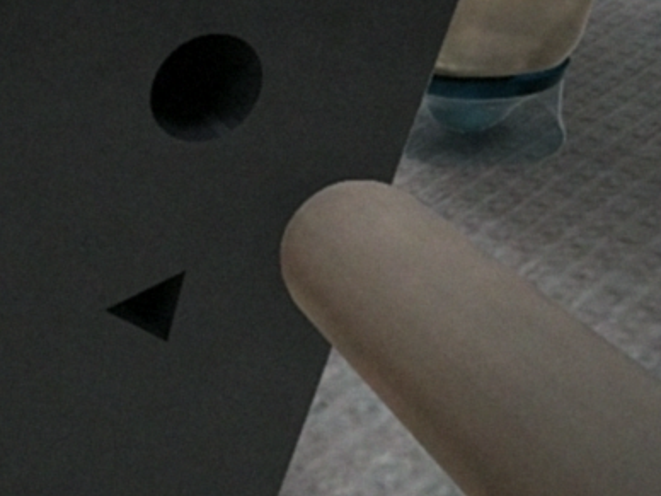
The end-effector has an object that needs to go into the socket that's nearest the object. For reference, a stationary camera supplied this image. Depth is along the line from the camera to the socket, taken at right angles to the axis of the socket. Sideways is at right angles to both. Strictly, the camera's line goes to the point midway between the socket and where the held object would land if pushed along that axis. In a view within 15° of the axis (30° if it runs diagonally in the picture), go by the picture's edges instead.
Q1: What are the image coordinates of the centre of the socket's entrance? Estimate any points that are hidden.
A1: (207, 89)

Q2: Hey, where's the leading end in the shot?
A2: (329, 229)

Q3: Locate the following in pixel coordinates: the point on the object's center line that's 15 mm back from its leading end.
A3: (429, 317)

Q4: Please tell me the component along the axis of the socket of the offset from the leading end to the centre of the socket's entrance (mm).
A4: 32

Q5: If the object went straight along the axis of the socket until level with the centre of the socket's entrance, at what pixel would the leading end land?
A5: (195, 98)

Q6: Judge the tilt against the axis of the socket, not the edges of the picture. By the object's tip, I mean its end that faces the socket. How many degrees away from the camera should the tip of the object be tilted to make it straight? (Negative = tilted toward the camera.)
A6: -2°

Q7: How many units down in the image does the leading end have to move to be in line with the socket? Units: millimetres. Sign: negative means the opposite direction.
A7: -2

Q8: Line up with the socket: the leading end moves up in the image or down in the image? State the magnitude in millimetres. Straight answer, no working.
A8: 2 mm up

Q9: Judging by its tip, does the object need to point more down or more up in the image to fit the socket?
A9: up
